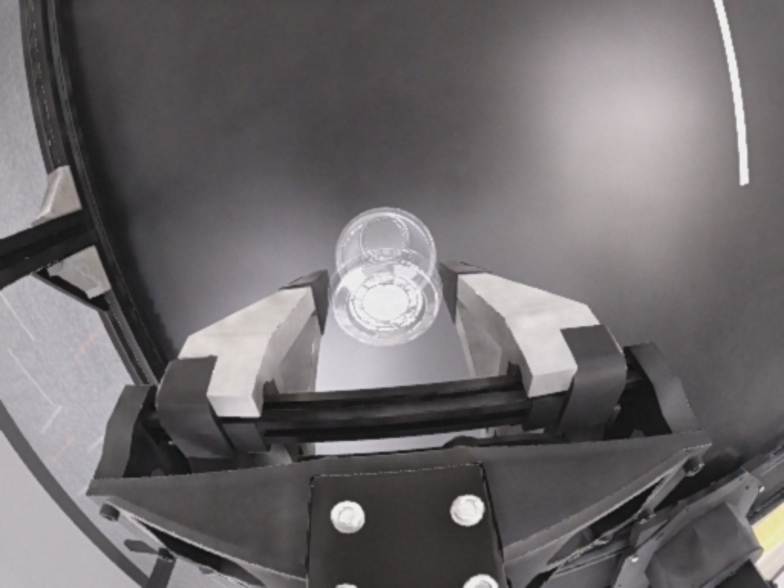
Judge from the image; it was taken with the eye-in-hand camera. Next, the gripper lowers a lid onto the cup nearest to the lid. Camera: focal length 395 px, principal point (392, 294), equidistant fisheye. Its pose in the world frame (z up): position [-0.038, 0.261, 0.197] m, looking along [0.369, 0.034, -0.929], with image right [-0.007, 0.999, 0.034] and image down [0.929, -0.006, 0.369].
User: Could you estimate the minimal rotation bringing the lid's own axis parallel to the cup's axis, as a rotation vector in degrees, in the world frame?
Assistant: [2, -14, 0]
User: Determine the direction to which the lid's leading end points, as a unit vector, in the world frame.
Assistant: [-0.24, -0.03, -0.97]
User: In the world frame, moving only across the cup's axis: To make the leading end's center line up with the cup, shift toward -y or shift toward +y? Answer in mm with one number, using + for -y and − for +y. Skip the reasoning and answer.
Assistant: -0.4
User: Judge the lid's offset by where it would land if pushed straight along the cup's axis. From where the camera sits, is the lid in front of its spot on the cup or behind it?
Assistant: behind
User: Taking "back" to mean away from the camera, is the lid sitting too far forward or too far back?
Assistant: too far back
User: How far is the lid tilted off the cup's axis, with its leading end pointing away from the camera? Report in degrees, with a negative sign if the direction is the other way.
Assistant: -13.7
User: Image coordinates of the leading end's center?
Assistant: (385, 296)
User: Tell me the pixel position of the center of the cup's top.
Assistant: (385, 258)
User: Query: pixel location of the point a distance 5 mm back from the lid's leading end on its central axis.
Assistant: (385, 303)
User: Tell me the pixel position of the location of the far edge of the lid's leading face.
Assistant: (387, 339)
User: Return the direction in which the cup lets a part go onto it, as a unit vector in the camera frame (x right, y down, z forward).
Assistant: [-0.03, -0.37, 0.93]
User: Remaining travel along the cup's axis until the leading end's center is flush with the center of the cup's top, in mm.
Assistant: 11.5 mm
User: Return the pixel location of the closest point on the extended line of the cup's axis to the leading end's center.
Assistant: (386, 266)
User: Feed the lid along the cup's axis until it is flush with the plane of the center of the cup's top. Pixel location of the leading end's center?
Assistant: (384, 286)
